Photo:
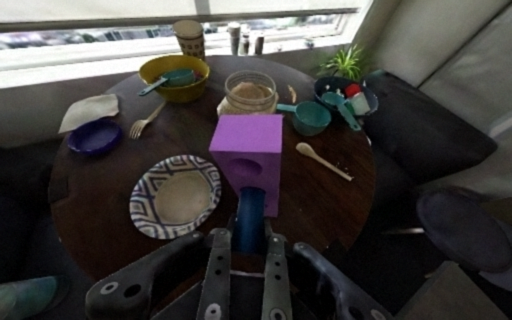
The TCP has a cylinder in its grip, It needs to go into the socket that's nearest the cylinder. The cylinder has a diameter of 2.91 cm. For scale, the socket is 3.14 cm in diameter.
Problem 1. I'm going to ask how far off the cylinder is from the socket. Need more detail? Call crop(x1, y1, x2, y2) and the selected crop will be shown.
crop(180, 150, 290, 260)
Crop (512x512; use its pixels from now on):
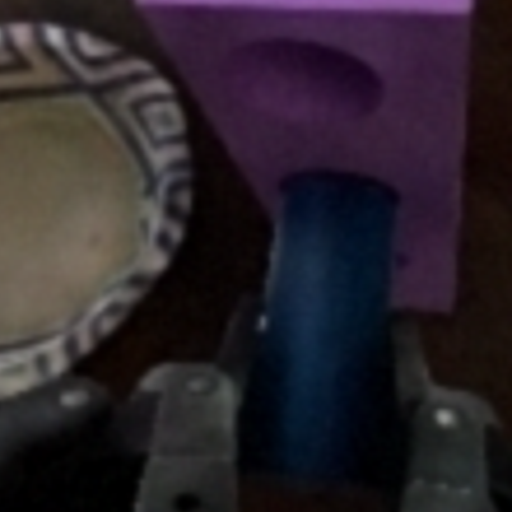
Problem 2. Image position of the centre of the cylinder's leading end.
(339, 204)
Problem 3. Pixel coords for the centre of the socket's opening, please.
(339, 193)
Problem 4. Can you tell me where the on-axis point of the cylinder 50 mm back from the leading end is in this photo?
(313, 427)
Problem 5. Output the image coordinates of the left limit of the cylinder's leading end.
(282, 197)
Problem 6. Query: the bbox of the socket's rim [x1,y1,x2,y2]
[278, 169, 400, 214]
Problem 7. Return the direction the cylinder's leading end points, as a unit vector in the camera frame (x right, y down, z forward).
[0.10, -0.78, 0.62]
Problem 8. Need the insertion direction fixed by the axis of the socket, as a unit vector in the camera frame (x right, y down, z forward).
[0.11, -0.84, 0.53]
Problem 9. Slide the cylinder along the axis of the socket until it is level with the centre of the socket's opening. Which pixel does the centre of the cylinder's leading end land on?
(341, 193)
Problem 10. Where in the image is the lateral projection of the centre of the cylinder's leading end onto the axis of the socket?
(337, 205)
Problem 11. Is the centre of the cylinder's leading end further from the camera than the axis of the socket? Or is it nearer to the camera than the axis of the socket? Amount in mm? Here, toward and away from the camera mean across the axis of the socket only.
Unclear from this view: probably between 13.0 mm nearer and 2.0 mm further. A closer look or another angle would help.
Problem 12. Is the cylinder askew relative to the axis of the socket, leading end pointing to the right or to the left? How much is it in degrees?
Left, 1°
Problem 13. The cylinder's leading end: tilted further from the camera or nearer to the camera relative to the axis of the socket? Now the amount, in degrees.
Further, 7°
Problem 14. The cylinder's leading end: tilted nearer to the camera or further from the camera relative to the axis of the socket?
Further
